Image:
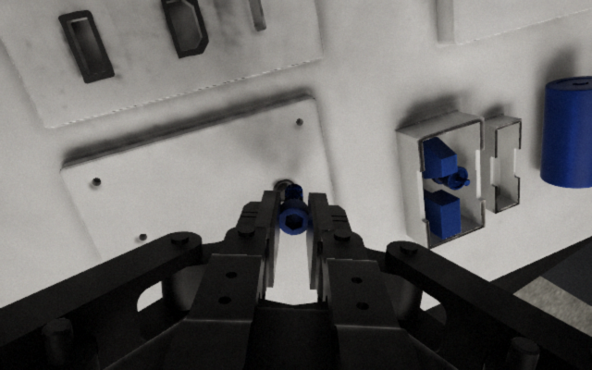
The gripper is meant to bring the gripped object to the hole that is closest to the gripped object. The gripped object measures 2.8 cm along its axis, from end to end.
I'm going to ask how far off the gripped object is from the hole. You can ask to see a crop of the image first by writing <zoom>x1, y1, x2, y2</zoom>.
<zoom>260, 130, 360, 230</zoom>
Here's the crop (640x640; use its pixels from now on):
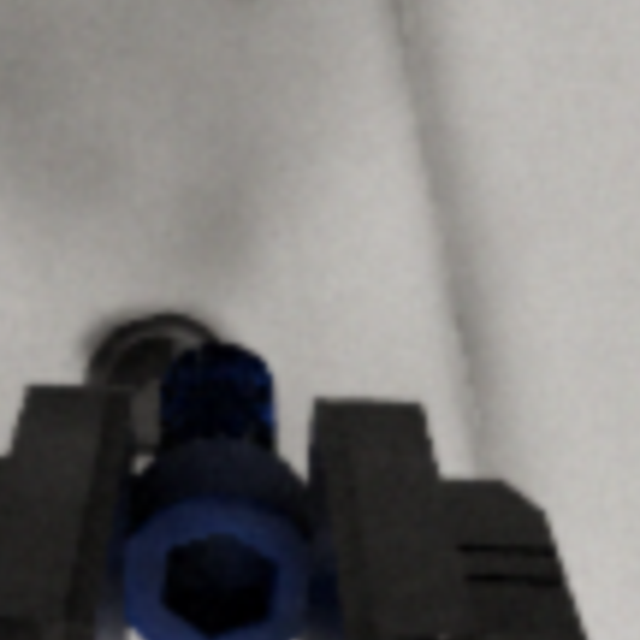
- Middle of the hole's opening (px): [158, 385]
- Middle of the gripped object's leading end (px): [217, 389]
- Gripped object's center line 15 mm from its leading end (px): [218, 486]
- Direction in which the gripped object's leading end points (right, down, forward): [-0.01, -0.41, 0.91]
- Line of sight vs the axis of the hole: 26 degrees
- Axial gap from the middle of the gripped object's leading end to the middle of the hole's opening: 10 mm
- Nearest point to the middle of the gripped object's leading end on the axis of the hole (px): [197, 430]
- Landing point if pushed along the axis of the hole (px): [177, 347]

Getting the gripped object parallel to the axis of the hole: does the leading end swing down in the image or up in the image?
Down

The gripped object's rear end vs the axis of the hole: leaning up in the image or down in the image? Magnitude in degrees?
5 degrees down

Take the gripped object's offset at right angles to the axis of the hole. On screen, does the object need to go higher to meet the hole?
No

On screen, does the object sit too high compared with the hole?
Yes
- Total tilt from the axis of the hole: 19 degrees
